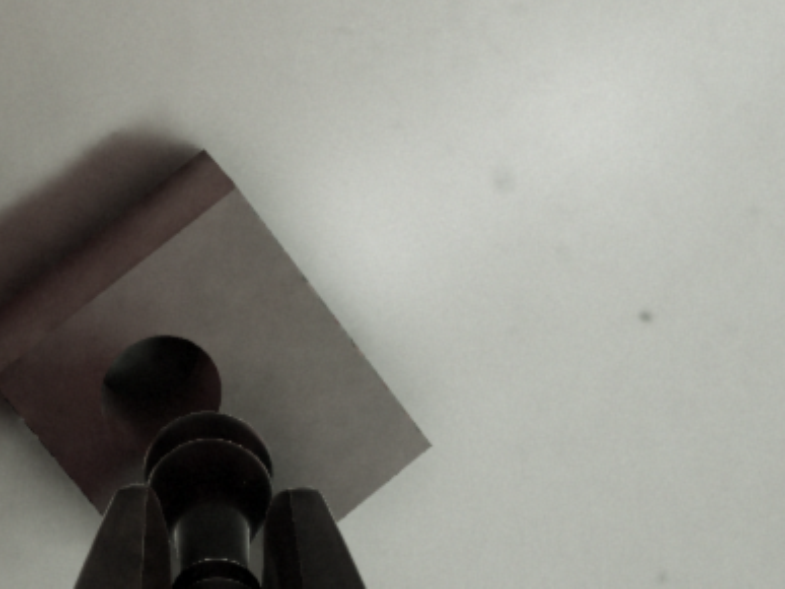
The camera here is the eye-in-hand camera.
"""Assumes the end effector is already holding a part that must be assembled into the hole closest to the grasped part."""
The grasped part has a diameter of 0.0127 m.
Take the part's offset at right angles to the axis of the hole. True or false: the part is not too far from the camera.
False

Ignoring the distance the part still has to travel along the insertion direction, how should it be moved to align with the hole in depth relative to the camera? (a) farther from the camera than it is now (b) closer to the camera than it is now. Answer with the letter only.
b

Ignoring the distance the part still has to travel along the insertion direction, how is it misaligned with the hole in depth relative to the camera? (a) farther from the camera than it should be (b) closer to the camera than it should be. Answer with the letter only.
a

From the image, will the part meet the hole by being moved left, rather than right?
Yes

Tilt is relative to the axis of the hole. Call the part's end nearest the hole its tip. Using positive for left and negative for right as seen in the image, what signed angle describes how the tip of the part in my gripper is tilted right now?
-11°

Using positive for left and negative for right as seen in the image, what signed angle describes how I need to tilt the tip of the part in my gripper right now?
11°

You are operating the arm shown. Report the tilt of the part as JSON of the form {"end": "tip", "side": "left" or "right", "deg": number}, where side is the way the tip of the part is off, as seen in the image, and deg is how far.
{"end": "tip", "side": "right", "deg": 11}

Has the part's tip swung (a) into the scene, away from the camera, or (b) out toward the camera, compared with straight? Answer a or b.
b

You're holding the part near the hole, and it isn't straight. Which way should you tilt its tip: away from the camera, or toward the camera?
away
